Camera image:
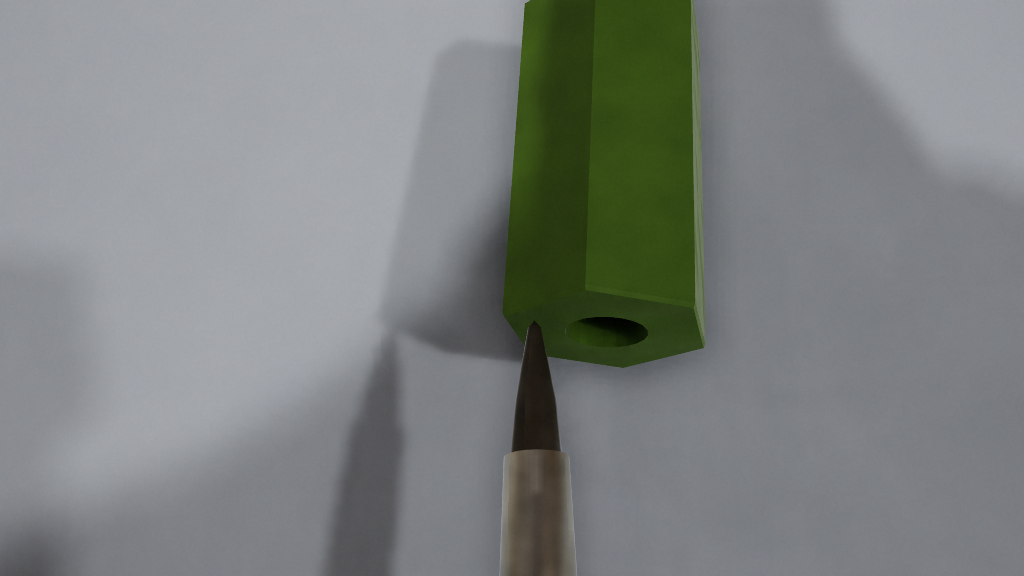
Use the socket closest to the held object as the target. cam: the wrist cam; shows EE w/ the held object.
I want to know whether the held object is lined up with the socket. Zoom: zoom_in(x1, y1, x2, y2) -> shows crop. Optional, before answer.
zoom_in(370, 110, 780, 520)
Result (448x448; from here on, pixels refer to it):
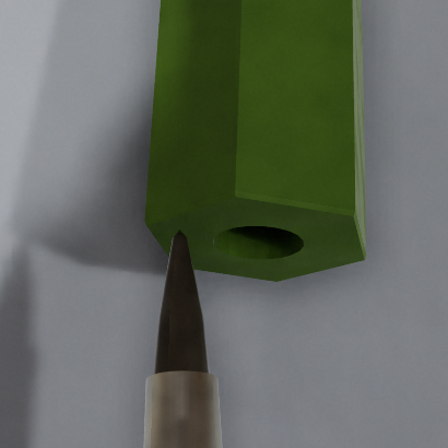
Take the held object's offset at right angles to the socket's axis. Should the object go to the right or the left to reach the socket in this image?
The right
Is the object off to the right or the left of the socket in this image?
The left
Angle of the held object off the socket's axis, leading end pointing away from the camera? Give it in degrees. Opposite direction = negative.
-0.8
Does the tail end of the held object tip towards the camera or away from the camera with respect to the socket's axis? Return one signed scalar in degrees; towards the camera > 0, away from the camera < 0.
-0.8
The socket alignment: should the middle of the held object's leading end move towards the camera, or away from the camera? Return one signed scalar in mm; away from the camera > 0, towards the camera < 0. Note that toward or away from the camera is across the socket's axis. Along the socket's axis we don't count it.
+6
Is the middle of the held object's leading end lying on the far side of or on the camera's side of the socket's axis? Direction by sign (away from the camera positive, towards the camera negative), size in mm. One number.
-6
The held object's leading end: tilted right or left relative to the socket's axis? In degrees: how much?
Left, 3.9°
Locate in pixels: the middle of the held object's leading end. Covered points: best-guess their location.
(179, 229)
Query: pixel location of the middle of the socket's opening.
(258, 243)
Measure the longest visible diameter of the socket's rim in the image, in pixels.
91 px
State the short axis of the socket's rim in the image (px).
33 px
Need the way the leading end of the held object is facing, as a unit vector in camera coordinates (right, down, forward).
[0.00, -0.92, 0.39]
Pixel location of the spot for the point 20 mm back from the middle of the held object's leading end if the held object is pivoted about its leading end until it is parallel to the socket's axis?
(169, 409)
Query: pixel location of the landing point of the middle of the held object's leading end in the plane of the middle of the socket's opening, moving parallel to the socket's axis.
(180, 219)
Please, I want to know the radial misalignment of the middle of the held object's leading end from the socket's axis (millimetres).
11 mm
